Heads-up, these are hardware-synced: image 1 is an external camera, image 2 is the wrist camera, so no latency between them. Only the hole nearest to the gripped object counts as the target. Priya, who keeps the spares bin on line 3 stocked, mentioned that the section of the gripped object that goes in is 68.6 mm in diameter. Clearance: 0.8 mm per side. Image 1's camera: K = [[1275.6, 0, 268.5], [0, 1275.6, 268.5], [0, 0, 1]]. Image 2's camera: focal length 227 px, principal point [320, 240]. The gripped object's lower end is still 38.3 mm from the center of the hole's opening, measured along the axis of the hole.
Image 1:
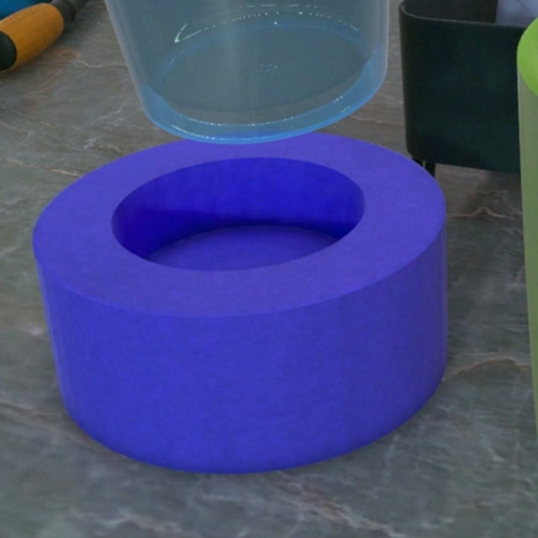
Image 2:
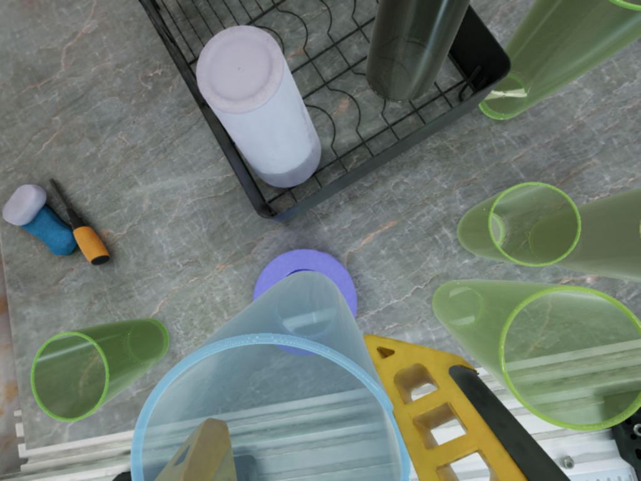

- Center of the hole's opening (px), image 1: [238, 209]
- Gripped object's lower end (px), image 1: [263, 82]
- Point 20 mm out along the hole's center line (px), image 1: [231, 142]
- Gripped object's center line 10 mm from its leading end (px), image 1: [258, 47]
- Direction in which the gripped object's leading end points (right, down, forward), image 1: [0.14, 0.80, 0.58]
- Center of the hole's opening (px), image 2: [303, 301]
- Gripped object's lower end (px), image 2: [307, 305]
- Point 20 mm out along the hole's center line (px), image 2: [300, 306]
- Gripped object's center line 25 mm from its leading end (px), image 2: [304, 316]
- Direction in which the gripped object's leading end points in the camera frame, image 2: [0.02, -0.07, 1.00]
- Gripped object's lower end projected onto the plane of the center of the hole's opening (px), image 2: [313, 296]
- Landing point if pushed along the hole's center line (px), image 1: [274, 215]
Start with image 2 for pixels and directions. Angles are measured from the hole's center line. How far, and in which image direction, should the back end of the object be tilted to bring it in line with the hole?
4° to the left
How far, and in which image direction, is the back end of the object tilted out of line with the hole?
4° to the right
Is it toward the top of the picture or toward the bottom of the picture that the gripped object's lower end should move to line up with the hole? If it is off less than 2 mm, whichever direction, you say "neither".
Down
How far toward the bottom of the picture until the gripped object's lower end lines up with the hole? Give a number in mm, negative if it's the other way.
+5.5
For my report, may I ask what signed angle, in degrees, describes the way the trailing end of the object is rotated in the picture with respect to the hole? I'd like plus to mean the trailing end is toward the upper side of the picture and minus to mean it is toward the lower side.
-7°
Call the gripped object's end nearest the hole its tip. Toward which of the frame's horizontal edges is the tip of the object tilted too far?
Toward the top edge
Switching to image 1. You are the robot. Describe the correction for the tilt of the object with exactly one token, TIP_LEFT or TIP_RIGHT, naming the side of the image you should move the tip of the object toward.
TIP_LEFT
